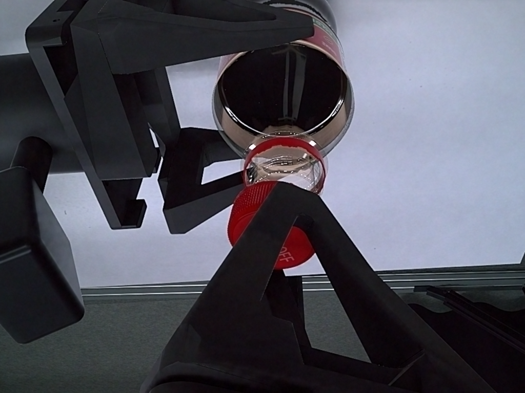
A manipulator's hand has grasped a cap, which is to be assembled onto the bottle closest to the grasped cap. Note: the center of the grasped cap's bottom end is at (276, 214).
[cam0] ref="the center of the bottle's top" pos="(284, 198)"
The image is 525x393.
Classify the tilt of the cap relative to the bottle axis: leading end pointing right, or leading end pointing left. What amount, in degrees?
right, 7 degrees

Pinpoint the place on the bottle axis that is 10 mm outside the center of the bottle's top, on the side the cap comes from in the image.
(285, 219)

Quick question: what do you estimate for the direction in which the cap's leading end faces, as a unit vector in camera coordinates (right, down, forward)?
[0.14, -0.64, 0.76]

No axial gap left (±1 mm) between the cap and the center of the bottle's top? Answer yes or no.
no

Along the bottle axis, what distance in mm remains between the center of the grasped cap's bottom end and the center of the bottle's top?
7.0 mm

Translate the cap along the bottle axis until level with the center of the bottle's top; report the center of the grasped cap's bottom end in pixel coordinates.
(276, 200)

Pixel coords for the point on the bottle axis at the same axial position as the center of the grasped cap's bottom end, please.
(285, 213)
